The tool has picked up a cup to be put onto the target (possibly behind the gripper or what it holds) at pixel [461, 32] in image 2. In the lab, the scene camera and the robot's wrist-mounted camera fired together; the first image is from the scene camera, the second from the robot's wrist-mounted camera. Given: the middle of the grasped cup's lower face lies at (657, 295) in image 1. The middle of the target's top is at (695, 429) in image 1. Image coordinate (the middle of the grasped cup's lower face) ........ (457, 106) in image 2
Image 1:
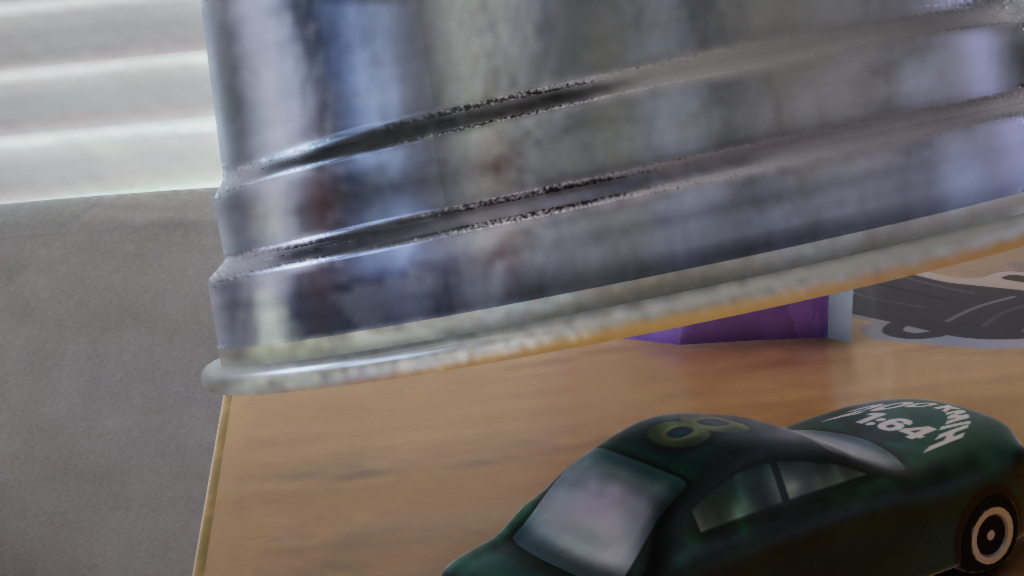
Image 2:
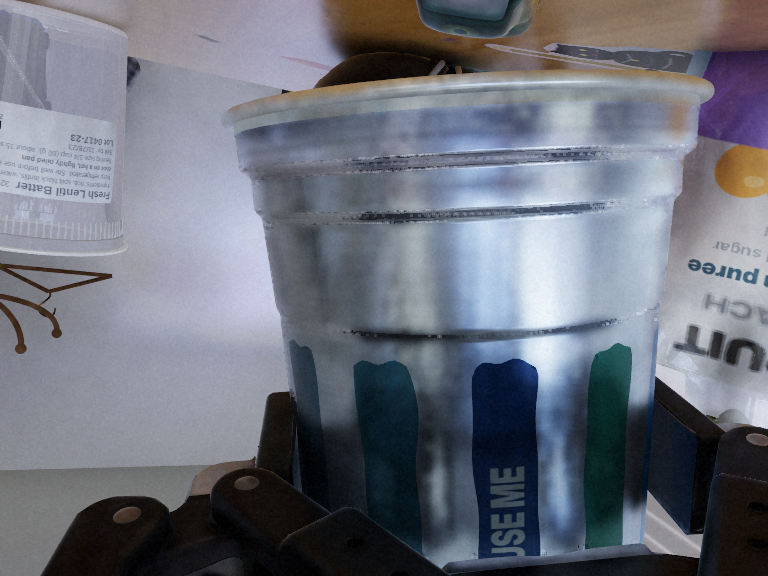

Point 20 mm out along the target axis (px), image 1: (682, 247)
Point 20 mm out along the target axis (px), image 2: (442, 130)
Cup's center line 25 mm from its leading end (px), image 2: (461, 227)
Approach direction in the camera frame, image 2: [0.18, -0.97, -0.18]
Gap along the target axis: 15 mm
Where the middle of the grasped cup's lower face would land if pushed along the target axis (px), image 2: (472, 32)
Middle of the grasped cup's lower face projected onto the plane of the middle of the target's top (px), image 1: (667, 428)

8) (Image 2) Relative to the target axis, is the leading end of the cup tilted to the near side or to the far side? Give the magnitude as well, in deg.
0°

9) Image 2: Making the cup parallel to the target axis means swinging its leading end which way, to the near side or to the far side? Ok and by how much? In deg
0°

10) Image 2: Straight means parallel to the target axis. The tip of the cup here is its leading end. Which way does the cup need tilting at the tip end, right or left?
Right

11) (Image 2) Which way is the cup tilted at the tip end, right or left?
Left

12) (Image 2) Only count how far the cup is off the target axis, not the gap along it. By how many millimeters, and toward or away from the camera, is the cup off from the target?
2 mm toward the camera.

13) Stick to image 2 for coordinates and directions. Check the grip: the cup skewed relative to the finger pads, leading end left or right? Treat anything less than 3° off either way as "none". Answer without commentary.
none
